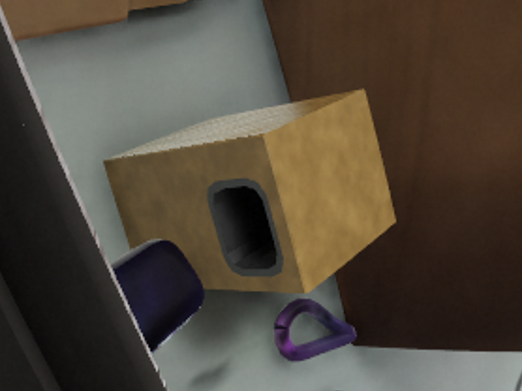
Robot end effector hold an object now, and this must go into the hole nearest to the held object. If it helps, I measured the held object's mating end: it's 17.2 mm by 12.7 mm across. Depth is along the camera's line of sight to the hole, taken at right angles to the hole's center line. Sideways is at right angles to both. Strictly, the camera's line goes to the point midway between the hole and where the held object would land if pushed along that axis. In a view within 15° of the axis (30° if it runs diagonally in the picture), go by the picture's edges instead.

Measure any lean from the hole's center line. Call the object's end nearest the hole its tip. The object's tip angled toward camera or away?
away
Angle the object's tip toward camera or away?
toward
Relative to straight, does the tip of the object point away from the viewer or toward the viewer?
away
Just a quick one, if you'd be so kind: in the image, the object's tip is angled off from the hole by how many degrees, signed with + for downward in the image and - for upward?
-7°
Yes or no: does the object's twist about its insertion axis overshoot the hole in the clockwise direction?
No
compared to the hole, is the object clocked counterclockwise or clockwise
counterclockwise
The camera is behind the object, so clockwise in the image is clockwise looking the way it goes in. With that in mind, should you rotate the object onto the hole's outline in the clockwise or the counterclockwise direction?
Rotate it in the clockwise direction.
